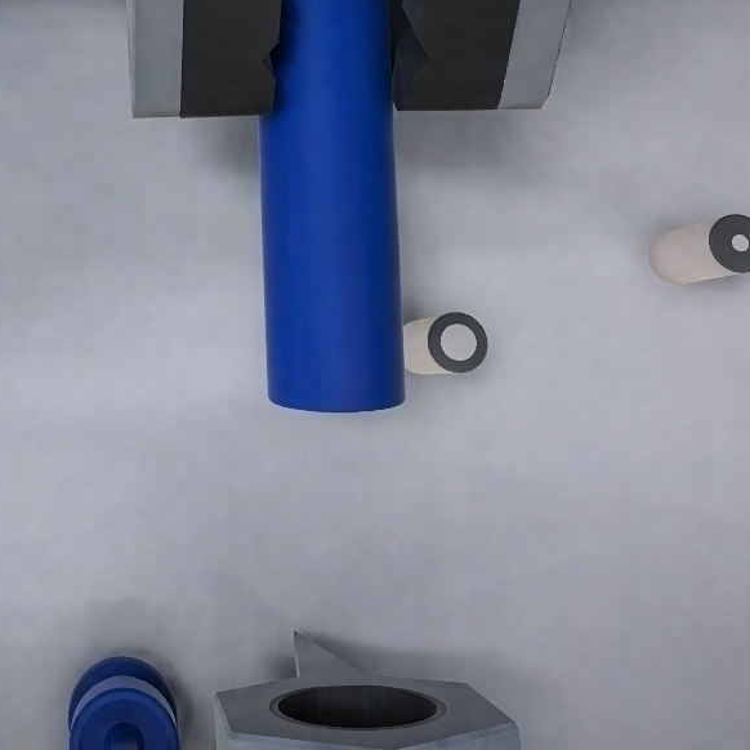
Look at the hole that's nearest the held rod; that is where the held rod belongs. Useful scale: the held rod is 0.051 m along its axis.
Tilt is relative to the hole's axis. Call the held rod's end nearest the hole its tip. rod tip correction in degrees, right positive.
2
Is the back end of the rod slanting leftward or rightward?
It slants rightward.
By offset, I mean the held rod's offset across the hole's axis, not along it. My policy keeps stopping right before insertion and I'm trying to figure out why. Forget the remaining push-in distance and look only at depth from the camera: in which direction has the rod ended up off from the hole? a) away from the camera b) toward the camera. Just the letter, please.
b
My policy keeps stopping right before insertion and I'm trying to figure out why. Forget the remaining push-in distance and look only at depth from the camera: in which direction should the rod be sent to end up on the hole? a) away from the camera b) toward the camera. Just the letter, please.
a
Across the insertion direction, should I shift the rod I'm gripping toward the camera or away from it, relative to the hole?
I should shift it away from the camera.
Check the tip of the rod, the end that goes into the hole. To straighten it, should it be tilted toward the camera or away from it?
Toward the camera
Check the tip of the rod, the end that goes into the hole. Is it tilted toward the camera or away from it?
Away from it
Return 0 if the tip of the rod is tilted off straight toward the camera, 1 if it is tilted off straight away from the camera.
1
